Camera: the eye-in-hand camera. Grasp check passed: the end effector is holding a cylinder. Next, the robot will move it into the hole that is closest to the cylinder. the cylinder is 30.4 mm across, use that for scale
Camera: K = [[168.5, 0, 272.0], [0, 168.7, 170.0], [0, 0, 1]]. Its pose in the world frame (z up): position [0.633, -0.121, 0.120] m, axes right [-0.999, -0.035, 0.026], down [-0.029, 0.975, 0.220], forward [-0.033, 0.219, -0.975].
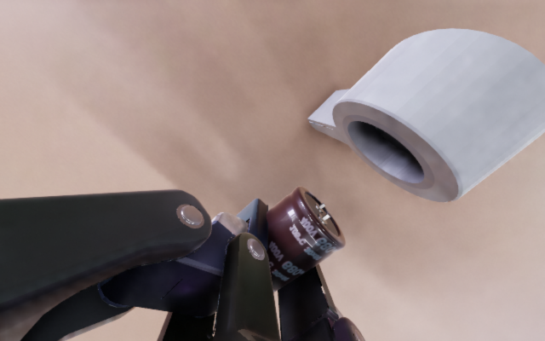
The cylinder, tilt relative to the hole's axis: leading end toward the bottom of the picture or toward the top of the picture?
Down
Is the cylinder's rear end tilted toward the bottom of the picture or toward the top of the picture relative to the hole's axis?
Up
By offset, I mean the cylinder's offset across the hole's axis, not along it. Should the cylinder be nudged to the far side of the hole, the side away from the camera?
No
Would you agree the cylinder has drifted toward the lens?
No
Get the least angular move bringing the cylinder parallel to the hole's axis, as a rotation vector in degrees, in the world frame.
[6, -5, 0]
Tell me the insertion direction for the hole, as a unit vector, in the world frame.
[-0.69, -0.73, 0.00]
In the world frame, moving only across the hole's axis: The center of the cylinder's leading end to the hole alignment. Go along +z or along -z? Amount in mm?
4.7 mm +z
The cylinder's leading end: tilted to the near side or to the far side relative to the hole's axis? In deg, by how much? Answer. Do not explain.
7° to the near side
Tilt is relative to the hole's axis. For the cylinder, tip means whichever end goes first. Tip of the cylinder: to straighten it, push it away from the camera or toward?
Away
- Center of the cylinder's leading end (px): [326, 209]
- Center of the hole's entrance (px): [380, 152]
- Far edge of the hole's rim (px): [371, 161]
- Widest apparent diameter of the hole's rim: 93 px
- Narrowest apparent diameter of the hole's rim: 33 px
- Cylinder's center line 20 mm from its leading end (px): [292, 234]
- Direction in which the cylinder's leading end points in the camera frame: [0.71, -0.65, -0.27]
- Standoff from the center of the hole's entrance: 29.3 mm
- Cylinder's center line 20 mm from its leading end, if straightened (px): [292, 238]
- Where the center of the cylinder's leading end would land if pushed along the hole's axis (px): [381, 161]
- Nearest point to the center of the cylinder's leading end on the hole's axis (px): [320, 204]
